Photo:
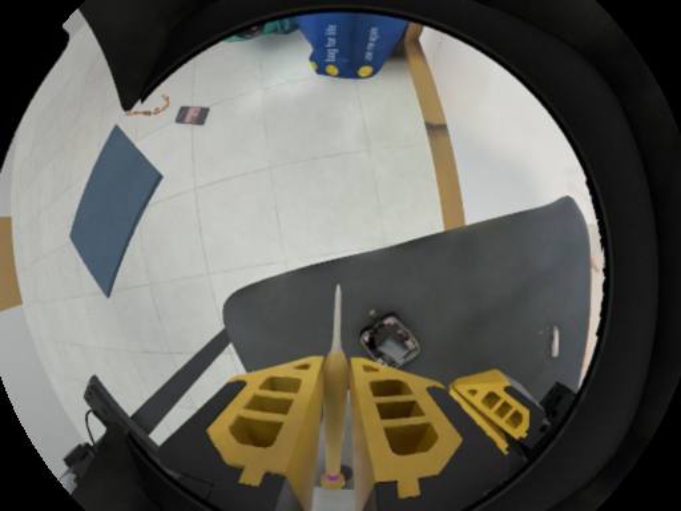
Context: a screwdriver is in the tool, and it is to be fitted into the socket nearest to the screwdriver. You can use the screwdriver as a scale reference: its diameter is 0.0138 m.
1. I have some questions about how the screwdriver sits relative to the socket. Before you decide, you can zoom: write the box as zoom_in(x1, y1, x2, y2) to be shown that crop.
zoom_in(240, 371, 380, 511)
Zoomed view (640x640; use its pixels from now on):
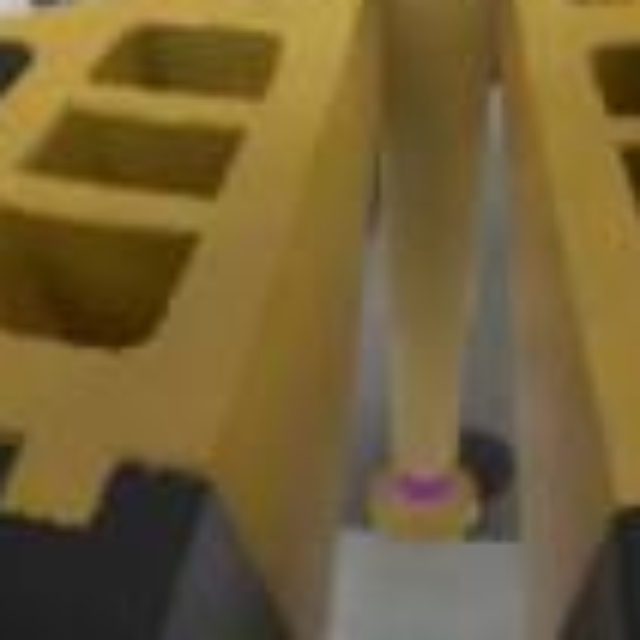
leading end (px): [423, 508]
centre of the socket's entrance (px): [461, 468]
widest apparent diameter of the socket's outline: 108 px
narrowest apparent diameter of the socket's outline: 80 px
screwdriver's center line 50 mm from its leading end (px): [429, 304]
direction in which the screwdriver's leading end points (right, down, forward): [-0.03, 0.98, 0.19]
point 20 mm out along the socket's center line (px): [439, 391]
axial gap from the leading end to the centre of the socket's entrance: 3.4 mm
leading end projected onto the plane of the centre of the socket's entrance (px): [427, 519]
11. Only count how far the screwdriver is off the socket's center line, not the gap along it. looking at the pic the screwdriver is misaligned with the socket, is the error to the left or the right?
to the left
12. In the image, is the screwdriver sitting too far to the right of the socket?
No
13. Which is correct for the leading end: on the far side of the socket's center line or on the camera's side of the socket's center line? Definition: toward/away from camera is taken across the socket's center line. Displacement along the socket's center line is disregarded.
camera's side
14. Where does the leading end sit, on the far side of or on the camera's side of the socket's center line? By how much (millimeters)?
camera's side, 7.5 mm
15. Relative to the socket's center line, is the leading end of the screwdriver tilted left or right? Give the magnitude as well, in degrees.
left, 8.6°
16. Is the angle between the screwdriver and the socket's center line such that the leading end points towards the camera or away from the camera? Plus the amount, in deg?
away, 6.2°
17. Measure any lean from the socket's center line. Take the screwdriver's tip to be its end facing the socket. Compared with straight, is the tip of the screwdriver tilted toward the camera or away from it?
The tip is tilted 6.2° away from the camera.
